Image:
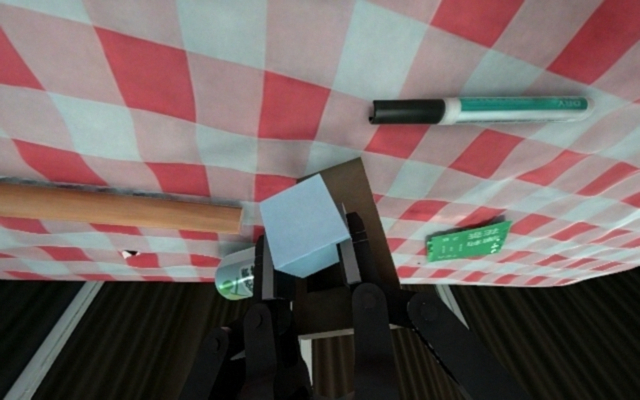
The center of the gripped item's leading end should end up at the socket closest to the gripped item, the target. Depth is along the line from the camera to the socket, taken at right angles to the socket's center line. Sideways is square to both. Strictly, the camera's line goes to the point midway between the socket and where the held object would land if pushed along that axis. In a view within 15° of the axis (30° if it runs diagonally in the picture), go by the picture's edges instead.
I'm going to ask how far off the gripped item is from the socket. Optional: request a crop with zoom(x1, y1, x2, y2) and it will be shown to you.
zoom(260, 170, 420, 330)
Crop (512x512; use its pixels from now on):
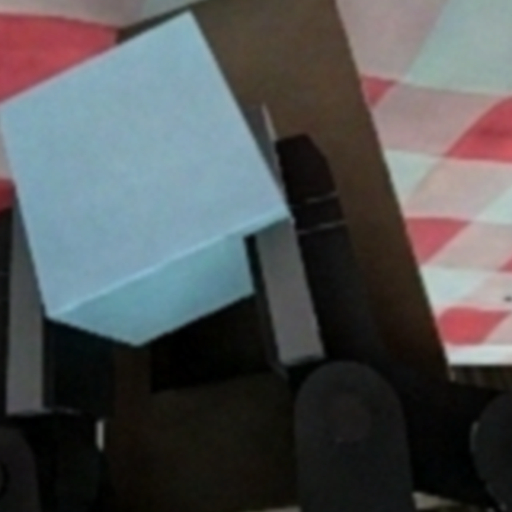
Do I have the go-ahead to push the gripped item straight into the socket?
No. Tilt the gripped item's rear end 14° away from the viewer, pivoting on its leading end. Turn it 14° clockwise, as seen from its rear end. Shift the gripped item 1.8 mm to the right and 10.2 mm toward the viewer. Then slide it straight in.
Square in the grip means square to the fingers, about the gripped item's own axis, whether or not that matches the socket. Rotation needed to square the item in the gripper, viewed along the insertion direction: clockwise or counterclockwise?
Clockwise
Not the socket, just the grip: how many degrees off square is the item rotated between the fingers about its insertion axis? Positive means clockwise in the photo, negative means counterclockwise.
-13°
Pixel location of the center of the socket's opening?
[241, 266]
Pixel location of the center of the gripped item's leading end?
[189, 218]
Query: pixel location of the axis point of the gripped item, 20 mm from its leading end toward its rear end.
[157, 183]
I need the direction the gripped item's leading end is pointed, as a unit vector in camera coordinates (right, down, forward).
[0.26, 0.44, 0.86]
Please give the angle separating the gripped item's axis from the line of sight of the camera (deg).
23
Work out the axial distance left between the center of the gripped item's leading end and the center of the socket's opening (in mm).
8.5
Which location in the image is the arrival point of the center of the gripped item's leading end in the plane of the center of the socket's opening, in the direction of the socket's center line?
[205, 237]
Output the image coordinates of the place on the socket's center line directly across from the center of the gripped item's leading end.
[225, 247]
